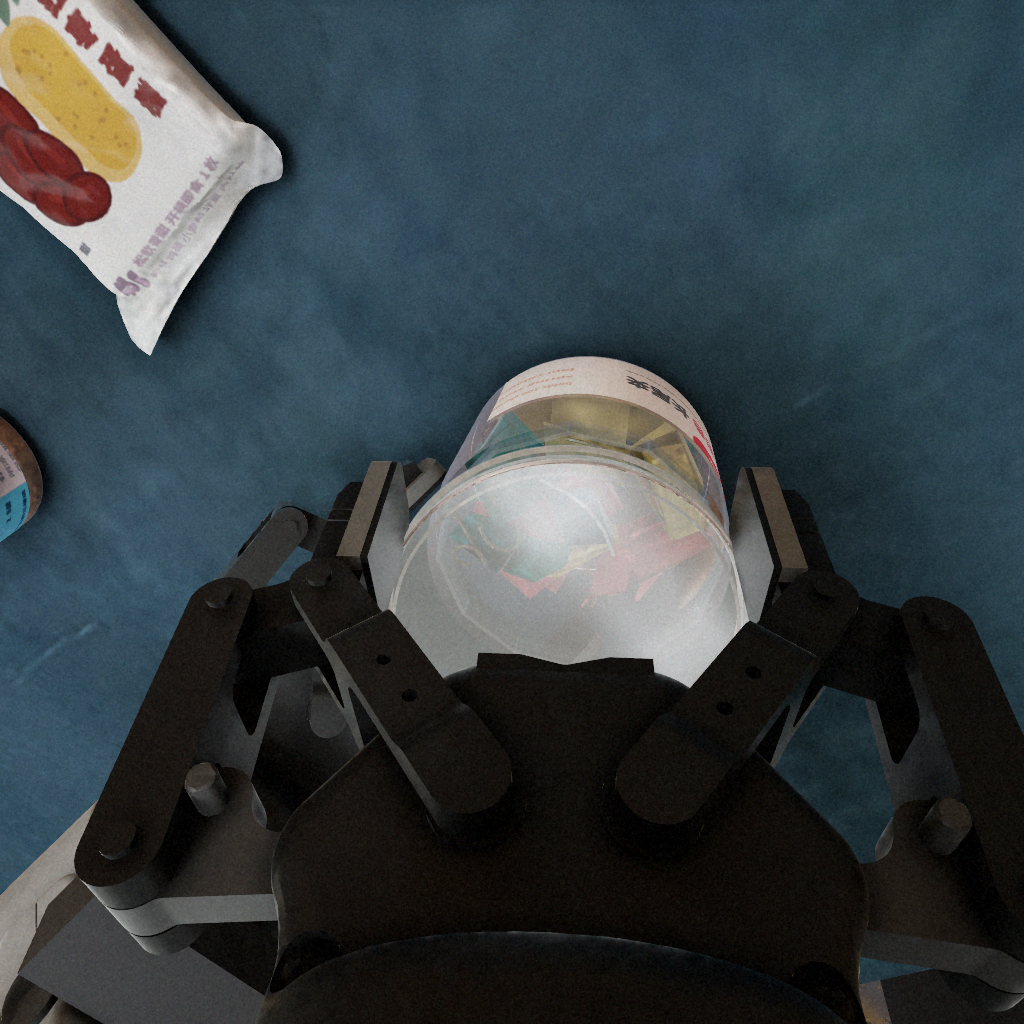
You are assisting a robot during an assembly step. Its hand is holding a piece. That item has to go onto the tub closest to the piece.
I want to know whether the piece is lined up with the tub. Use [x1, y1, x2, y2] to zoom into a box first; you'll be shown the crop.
[230, 300, 790, 860]
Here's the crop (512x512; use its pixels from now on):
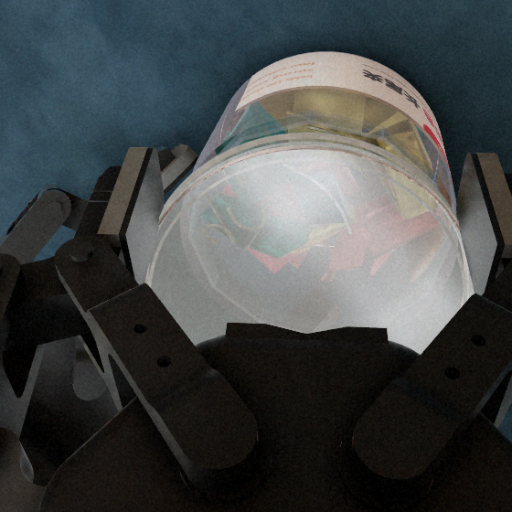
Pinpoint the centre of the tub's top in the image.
(315, 239)
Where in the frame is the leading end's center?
(304, 287)
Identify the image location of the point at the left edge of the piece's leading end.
(143, 270)
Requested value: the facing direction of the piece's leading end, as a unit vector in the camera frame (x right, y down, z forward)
[0.05, -0.38, 0.92]
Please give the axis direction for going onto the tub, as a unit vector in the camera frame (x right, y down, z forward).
[0.15, -0.52, 0.84]
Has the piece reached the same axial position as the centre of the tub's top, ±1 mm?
no
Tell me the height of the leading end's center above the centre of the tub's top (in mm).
31.2 mm
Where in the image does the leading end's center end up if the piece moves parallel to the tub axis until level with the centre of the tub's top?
(312, 230)
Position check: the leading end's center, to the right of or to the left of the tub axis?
left
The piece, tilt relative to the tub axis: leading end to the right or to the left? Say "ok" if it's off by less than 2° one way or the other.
left
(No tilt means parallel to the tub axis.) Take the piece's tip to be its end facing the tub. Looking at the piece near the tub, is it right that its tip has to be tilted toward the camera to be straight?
Yes
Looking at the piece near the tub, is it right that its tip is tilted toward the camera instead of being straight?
No
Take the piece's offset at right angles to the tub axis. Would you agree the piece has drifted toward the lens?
Yes
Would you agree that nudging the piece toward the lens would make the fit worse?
Yes
